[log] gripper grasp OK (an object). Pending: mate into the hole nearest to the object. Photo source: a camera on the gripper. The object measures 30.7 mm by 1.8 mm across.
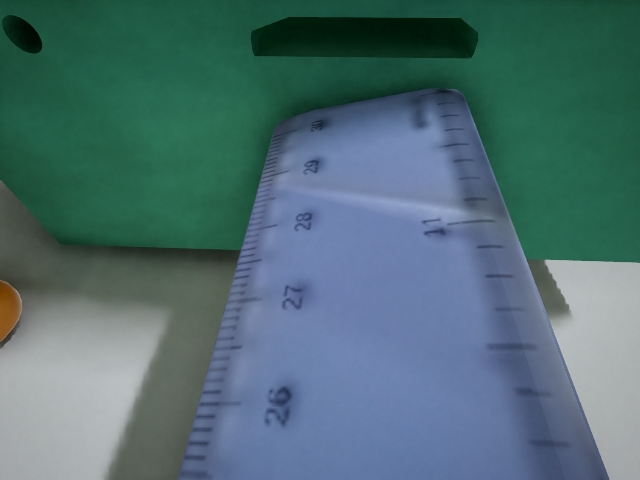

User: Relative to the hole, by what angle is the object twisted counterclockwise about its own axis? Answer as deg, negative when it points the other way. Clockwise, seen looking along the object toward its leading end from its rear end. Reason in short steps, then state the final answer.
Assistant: Across its leading end, its midline runs from x=277, y=120 to x=453, y=85
Matched to the hole, that would run from x=272, y=101 to x=449, y=107
So it's rolled about 14° counterclockwise
=> 14
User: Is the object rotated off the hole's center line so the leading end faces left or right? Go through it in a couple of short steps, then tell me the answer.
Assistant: Leading end at x=359, y=104
30 mm back along its center line: x=359, y=248
If it were straight, that would be at x=370, y=235
The difference has a component of 12.6 px left
At about 9.32 px/mm, that's 12.6 / 9.32 = 1.4 mm
Its rear end leans asin(1.4 / 30) = 3° that way, so its leading end points right
=> Right
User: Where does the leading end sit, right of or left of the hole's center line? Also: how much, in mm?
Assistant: Left, 1.6 mm
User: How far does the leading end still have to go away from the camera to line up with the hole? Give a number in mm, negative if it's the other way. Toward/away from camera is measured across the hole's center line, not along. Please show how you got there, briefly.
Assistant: Leading end at x=359, y=104, hole at x=363, y=38
Gap along the axis ≈ 2.1 mm
Pushed straight in, it lands at x=359, y=98
Its miss has a component of 58.8 px away from the camera
Scale that way ≈ 6.5 px/mm
Offset = 58.8 / 6.5 = 9.0 mm
=> -9.0
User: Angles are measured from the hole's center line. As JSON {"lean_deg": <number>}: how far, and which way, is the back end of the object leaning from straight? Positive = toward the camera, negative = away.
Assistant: {"lean_deg": -4}
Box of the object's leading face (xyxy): [279, 83, 453, 124]
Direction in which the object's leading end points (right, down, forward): [0.08, -0.79, 0.61]
